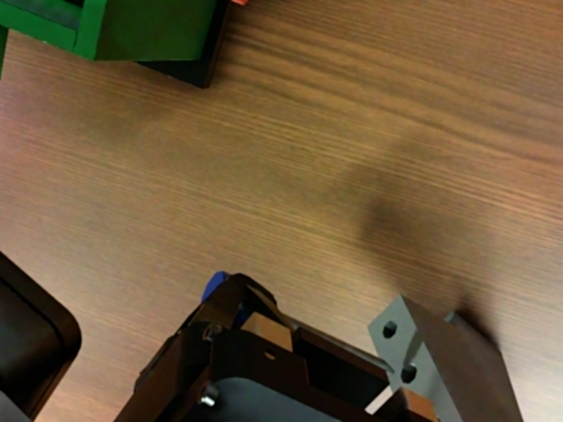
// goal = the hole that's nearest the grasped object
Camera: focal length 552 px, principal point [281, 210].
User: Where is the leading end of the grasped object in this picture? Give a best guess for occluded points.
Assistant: [393, 372]

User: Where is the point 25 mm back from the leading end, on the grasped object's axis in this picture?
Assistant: [349, 352]

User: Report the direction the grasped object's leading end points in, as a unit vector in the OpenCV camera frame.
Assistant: [0.81, 0.44, 0.38]

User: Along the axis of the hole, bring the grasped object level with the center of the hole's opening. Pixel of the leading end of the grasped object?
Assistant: [399, 376]

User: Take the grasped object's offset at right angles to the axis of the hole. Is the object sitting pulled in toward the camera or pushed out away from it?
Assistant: Pushed out away from the camera, 4 mm.

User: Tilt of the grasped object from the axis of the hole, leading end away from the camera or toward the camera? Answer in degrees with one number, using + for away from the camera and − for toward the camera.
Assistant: -2.7

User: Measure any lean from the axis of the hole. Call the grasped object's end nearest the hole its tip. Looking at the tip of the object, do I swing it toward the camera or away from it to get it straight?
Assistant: Away

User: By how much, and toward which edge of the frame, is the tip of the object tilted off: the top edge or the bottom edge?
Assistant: 2.0° toward the top edge
